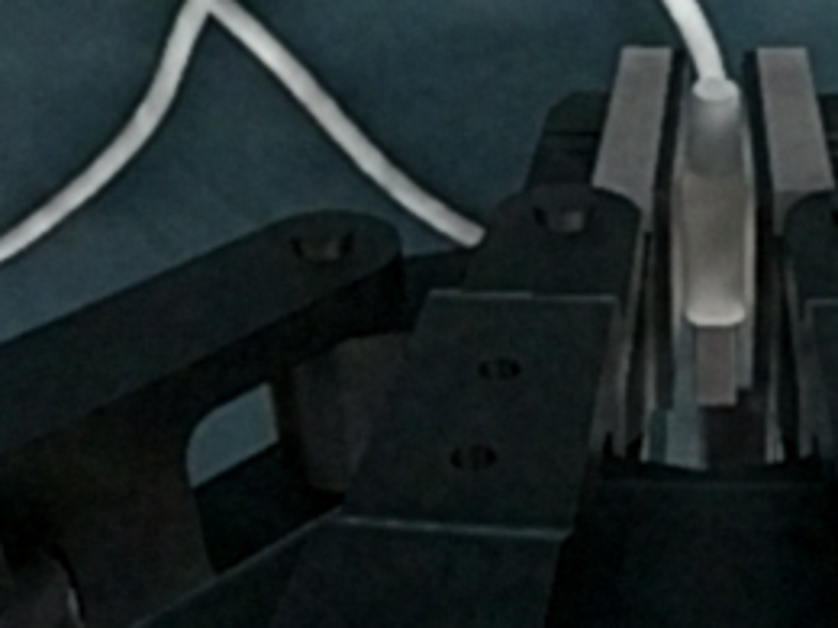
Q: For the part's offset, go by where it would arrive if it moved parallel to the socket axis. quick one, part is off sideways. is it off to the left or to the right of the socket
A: to the left
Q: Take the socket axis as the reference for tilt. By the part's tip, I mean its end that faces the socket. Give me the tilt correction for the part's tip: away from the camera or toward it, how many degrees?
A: Away from the camera, 6°
